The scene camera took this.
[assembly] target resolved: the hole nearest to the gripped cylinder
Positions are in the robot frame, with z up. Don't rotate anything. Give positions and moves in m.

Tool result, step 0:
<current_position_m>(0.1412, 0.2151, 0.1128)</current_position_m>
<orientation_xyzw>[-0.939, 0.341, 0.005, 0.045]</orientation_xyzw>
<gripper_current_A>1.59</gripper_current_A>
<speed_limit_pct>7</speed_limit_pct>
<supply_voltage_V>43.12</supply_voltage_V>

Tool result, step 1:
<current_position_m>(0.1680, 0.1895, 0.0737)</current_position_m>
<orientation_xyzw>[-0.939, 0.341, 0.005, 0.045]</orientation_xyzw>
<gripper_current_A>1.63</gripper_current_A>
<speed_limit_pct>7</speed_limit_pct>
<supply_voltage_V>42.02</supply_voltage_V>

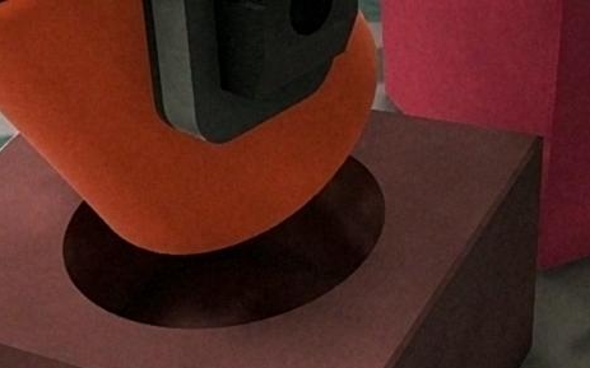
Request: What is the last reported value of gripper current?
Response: 1.63 A
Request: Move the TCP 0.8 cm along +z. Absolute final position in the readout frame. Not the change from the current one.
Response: (0.1680, 0.1895, 0.0817)
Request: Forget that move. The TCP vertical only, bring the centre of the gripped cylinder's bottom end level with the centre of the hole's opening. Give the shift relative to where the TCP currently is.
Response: (0.0000, 0.0000, -0.0102)
